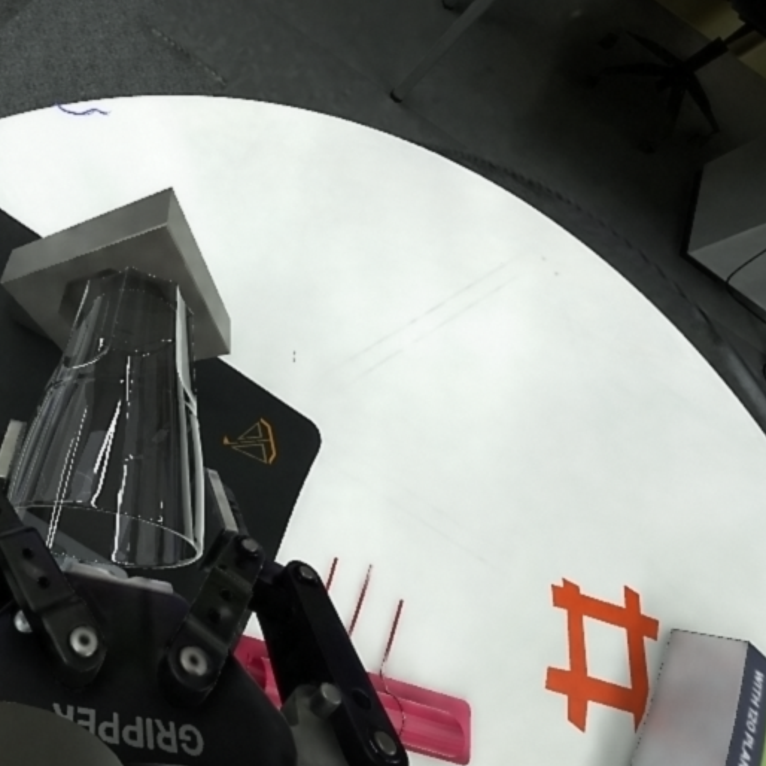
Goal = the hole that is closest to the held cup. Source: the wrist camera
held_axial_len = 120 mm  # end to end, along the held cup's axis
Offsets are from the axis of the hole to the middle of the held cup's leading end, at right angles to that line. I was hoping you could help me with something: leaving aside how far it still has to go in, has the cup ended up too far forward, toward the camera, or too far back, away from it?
forward

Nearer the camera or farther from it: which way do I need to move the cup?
Farther from it.

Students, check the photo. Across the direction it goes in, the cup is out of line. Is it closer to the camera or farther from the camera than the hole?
Closer

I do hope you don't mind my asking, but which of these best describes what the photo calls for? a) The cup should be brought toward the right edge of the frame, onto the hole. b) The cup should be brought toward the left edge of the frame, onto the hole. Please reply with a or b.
b

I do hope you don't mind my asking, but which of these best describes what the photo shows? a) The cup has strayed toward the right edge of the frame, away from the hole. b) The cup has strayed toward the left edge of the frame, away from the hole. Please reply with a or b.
a
